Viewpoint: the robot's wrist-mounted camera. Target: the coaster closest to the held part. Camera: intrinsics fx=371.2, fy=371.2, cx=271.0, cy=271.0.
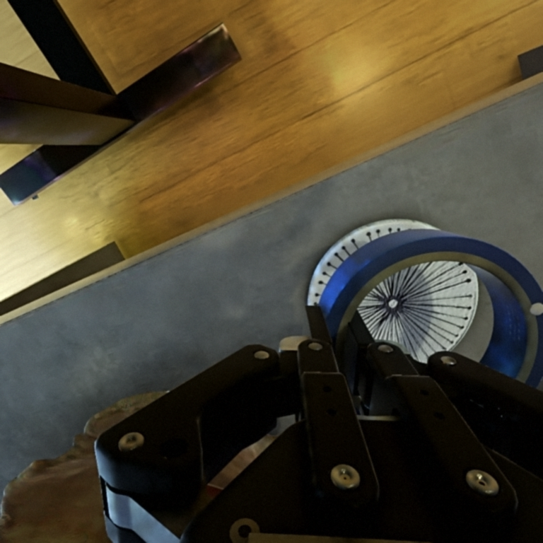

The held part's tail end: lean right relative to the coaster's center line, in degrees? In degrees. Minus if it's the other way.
1.2
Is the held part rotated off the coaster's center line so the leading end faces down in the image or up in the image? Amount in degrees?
Down, 5.6°
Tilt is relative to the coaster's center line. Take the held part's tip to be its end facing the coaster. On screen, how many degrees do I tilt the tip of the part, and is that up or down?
5.6°, up
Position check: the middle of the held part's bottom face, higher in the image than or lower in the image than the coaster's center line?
Higher
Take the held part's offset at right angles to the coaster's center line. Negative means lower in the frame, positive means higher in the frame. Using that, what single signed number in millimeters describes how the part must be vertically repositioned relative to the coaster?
-10.0 mm
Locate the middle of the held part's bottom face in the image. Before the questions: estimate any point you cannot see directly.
(413, 327)
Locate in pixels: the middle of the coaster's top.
(392, 304)
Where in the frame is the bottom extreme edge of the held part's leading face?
(406, 416)
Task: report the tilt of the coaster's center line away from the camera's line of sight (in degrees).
27.9°
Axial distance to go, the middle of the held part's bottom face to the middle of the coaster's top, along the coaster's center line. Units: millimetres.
51.9 mm
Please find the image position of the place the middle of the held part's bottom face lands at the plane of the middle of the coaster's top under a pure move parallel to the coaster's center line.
(384, 289)
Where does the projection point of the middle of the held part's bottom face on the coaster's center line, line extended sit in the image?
(423, 346)
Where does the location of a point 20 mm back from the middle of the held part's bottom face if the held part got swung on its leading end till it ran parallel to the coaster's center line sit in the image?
(429, 349)
